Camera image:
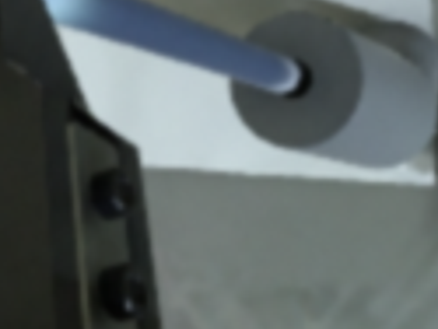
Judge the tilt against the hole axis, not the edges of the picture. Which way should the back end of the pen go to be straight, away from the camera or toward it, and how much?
Away from the camera, 5 degrees.
